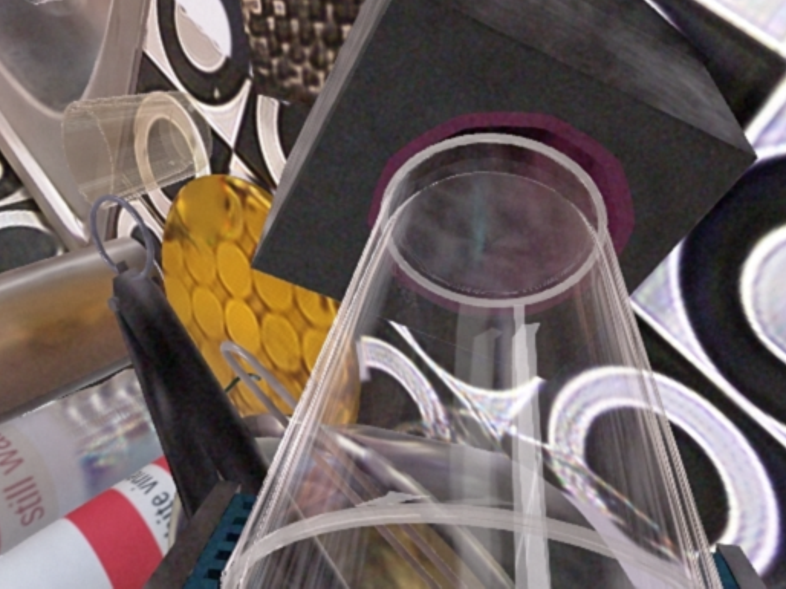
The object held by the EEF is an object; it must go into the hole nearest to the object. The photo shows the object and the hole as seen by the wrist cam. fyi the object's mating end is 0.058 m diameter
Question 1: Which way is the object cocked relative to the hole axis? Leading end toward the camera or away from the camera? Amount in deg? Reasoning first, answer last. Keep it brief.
Leading end at (491, 224)
50 mm back along its center line: (481, 410)
If it were straight, that would be at (502, 406)
The difference has a component of 3.9 px away from the camera
At about 3.64 px/mm, that's 3.9 / 3.64 = 1.1 mm
Its rear end leans asin(1.1 / 50) = 1° that way, so its leading end points toward the camera
Answer: 1° toward
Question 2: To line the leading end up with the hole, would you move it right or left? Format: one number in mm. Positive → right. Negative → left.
2.1
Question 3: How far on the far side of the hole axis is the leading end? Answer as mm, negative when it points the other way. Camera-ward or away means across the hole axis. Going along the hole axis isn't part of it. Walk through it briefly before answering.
Leading end at (491, 224), hole at (500, 223)
Gap along the axis ≈ 13.2 mm
Pushed straight in, it lands at (489, 190)
Its miss has a component of 33.8 px toward the camera
Scale that way ≈ 3.16 px/mm
Offset = 33.8 / 3.16 = 10.7 mm
Answer: -10.7
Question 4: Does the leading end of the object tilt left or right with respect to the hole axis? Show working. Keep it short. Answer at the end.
Leading end at (491, 224)
50 mm back along its center line: (481, 410)
If it were straight, that would be at (502, 406)
The difference has a component of 20.8 px left
At about 5.68 px/mm, that's 20.8 / 5.68 = 3.7 mm
Its rear end leans asin(3.7 / 50) = 4° that way, so its leading end points right
Answer: right
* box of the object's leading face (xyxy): [380, 131, 606, 303]
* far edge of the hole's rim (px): (505, 307)
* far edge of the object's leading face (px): (497, 303)
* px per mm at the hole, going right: 4.0
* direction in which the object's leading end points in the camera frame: [0.11, -0.58, 0.81]
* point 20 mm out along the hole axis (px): (504, 278)
